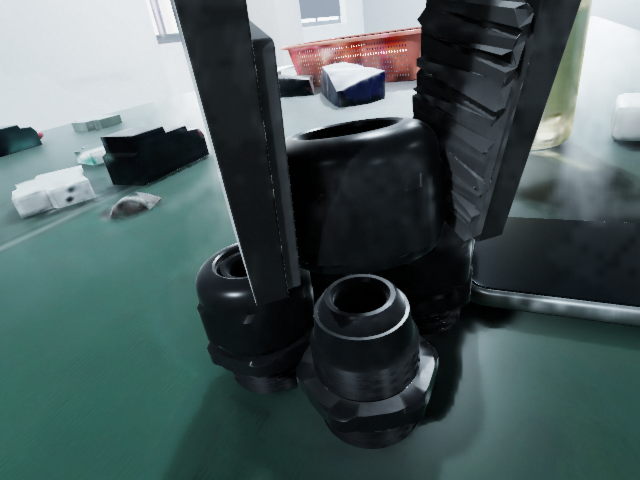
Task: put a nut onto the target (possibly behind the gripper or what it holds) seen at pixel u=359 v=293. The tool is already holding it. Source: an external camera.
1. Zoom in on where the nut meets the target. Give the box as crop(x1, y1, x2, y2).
crop(170, 70, 490, 390)
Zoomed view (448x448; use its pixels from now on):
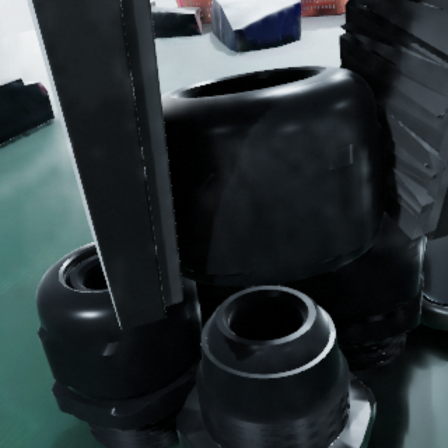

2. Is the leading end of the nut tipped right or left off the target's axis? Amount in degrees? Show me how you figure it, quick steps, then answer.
Leading end at (267, 235)
20 mm back along its center line: (251, 122)
If it were straight, that would be at (257, 124)
The difference has a component of 5.3 px left
At about 6.29 px/mm, that's 5.3 / 6.29 = 0.8 mm
Its upper end leans asin(0.8 / 20) = 2° that way, so its leading end points right
Answer: 2° right

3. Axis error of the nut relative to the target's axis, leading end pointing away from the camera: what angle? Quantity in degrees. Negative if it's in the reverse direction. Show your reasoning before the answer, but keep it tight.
Leading end at (267, 235)
20 mm back along its center line: (251, 122)
If it were straight, that would be at (257, 124)
The difference has a component of 3.7 px farther from the camera
At about 1.81 px/mm, that's 3.7 / 1.81 = 2.0 mm
Its upper end leans asin(2.0 / 20) = 6° that way, so its leading end points closer to the camera
Answer: -6

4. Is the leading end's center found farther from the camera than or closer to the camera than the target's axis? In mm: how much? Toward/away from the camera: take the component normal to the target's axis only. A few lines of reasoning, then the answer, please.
Leading end at (267, 235), target at (265, 313)
Gap along the axis ≈ 20.1 mm
Pushed straight on, it lands at (276, 327)
Its miss has a component of 15.5 px closer to the camera
Scale that way ≈ 3.09 px/mm
Offset = 15.5 / 3.09 = 5.0 mm
Answer: 5.0 mm closer
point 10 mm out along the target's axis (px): (260, 270)
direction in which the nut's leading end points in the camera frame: [0.17, 0.92, 0.37]
